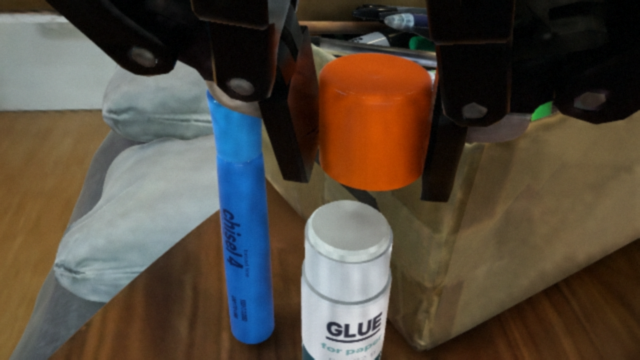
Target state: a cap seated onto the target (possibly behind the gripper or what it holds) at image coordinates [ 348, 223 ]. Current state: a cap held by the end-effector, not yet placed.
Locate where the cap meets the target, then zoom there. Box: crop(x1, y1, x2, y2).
crop(170, 0, 450, 280)
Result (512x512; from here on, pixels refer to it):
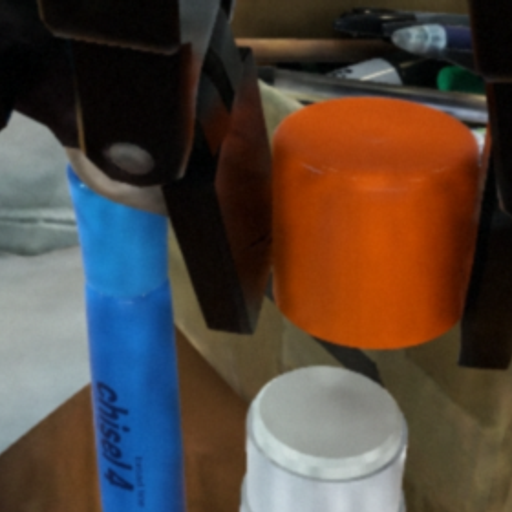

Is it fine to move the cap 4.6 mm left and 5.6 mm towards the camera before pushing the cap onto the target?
No. Swing the cap's top 3° towards the camera, pivoting on its lower end. Then make that move, and guide it straight on.

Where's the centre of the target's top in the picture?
(326, 409)

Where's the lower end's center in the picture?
(368, 295)

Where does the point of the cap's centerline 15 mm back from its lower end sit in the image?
(375, 203)

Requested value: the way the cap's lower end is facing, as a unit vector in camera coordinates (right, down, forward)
[-0.01, 0.82, 0.57]

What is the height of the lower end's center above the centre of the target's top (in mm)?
17.9

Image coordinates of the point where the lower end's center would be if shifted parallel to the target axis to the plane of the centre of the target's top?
(358, 388)

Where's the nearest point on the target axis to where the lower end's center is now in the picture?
(333, 315)

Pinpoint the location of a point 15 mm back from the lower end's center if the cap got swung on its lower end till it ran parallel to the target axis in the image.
(376, 206)
